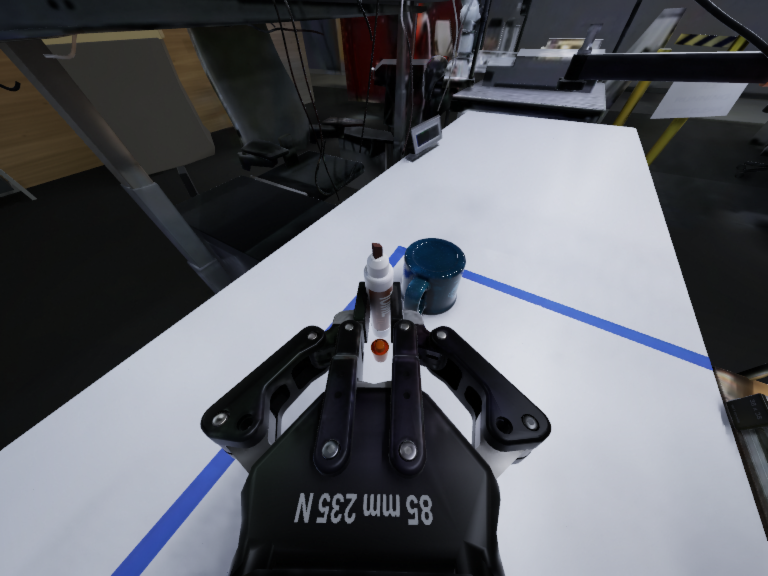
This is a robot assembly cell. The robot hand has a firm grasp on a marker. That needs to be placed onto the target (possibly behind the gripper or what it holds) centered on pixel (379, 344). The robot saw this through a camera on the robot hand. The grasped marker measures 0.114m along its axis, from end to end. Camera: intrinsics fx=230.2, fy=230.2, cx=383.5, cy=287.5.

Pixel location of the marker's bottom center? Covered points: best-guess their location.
(381, 328)
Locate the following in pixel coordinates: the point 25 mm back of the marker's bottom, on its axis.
(381, 317)
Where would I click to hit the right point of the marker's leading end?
(391, 327)
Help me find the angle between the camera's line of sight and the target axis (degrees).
27
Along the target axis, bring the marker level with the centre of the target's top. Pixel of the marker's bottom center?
(382, 344)
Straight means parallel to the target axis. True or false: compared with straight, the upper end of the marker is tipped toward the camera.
True
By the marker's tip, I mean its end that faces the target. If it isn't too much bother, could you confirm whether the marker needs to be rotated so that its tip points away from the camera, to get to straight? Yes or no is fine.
No
